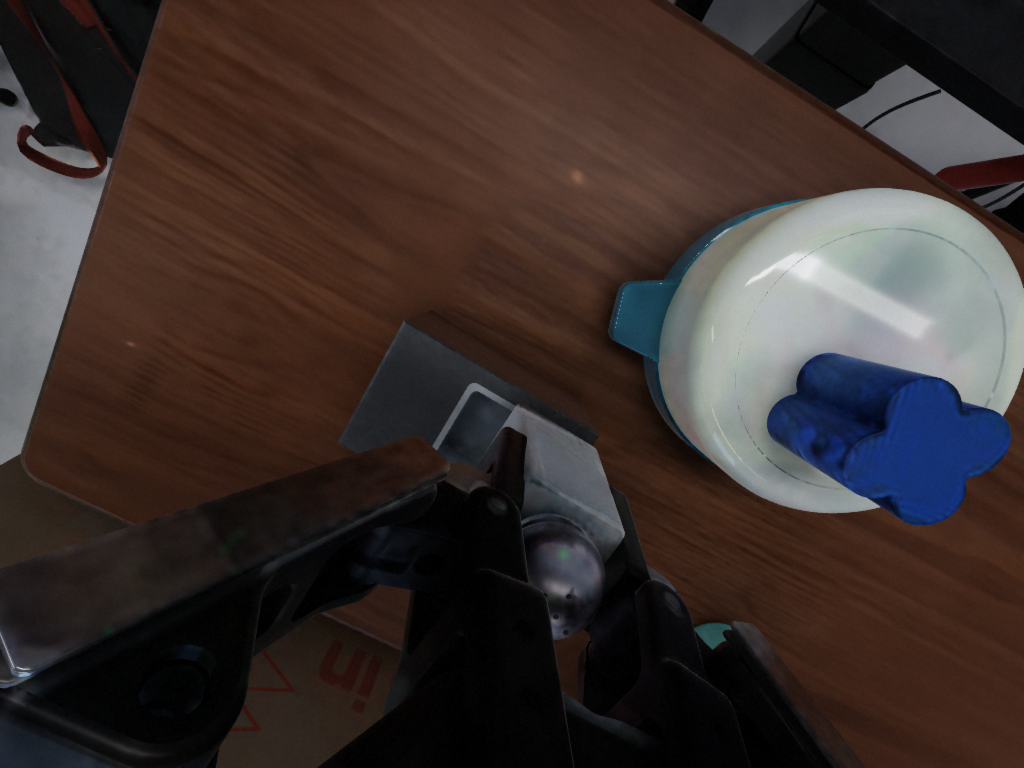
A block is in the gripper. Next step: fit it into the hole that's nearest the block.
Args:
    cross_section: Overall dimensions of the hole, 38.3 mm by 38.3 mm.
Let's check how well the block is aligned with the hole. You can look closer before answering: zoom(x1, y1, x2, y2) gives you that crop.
zoom(370, 320, 770, 720)
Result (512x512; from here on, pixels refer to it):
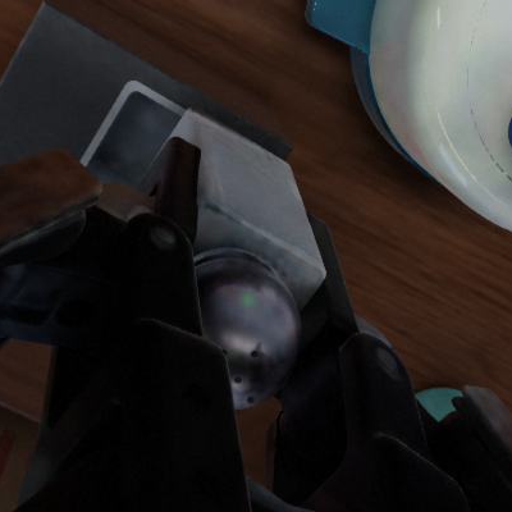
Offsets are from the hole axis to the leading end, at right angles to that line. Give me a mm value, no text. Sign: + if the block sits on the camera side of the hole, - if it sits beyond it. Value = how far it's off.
0.7
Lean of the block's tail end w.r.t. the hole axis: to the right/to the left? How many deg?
1° right
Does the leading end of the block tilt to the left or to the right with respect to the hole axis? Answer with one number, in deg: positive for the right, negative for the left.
-1
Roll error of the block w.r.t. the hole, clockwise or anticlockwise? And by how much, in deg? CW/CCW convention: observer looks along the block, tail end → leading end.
1° clockwise
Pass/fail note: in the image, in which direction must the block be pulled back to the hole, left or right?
Left
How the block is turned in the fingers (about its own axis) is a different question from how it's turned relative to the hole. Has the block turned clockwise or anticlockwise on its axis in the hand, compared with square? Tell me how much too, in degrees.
1° clockwise
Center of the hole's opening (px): [156, 172]
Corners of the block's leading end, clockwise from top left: [191, 102], [292, 164], [225, 257], [126, 199]
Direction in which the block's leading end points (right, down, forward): [-0.01, -0.22, 0.98]
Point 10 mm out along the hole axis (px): [154, 185]
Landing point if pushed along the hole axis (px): [208, 172]
